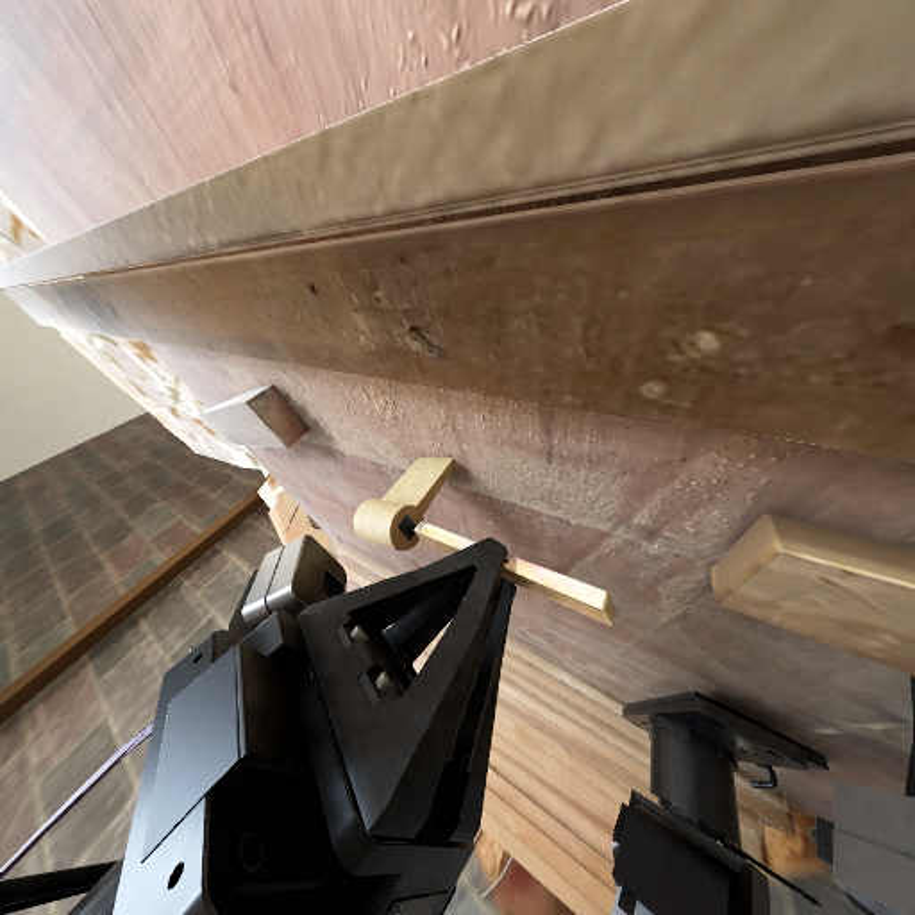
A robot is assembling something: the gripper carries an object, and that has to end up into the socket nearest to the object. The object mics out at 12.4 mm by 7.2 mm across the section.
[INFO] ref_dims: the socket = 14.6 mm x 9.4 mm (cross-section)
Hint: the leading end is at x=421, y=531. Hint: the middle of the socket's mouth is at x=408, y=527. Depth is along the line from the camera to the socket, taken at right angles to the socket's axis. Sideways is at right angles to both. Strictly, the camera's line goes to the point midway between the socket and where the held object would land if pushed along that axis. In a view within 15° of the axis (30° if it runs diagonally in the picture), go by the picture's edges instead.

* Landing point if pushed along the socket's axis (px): x=407, y=528
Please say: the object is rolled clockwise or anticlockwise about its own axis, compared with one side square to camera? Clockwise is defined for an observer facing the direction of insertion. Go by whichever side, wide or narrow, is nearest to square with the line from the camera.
Clockwise
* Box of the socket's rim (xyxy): [397, 514, 417, 540]
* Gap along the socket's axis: 12.0 mm
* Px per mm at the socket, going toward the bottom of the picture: 1.7
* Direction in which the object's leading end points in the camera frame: [-0.75, -0.09, 0.65]
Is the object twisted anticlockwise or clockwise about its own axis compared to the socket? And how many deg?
Can't tell exactly from this view: somewhere between 6.0° clockwise and 23.0° anticlockwise. I'd look again from closer, or from another side.
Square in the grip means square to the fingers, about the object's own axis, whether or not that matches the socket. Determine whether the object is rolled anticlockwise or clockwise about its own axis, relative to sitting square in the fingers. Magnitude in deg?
Unclear from this view: probably between 4.0° clockwise and 25.0° anticlockwise. A closer look or another angle would help.
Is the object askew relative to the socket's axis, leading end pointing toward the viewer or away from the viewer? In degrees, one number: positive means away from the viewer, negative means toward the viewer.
0.9
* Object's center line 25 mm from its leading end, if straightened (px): x=453, y=539
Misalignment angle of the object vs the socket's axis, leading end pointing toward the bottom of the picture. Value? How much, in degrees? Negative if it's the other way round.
-5.6
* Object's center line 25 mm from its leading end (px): x=452, y=544
